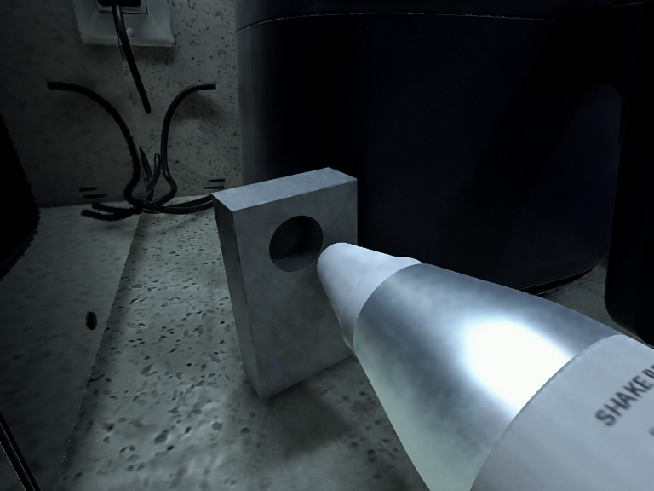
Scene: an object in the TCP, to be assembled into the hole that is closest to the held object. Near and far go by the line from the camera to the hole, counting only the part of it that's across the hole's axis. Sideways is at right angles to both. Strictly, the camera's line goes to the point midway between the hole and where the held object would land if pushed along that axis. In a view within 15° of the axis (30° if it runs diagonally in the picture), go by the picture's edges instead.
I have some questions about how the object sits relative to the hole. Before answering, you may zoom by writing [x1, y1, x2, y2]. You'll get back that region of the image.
[260, 140, 550, 430]
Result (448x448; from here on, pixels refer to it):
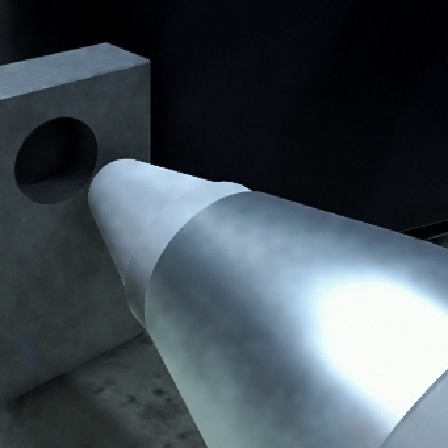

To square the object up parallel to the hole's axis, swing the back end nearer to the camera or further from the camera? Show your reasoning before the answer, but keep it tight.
If it were straight, the object would be seen about 43° from end-on
It's seen about 40° from end-on
Its back end leans 43 - 40 = 3° nearer to the camera, so its leading end points further from the camera
So: further

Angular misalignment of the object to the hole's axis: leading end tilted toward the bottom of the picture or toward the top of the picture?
up

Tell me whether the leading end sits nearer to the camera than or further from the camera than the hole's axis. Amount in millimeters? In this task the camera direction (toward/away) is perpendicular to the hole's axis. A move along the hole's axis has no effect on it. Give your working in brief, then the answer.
Leading end at (114, 187), hole at (57, 161)
Gap along the axis ≈ 5.8 mm
Pushed straight in, it lands at (102, 178)
Its miss has a component of 45.6 px further from the camera
Scale that way ≈ 2.94 px/mm
Offset = 45.6 / 2.94 = 15.5 mm
So: 15.5 mm further
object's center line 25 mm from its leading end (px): (168, 232)
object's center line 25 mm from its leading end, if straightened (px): (174, 231)
